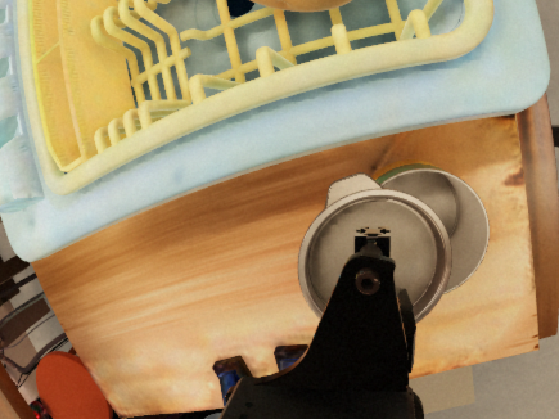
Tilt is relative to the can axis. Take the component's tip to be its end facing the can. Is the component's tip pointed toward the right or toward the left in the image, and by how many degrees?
Toward the left, 10°
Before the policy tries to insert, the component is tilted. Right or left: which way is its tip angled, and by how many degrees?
Left, 10 degrees
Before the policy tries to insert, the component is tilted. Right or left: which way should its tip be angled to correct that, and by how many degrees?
Right, 10 degrees
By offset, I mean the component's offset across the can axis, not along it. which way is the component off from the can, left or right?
left
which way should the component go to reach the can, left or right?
right
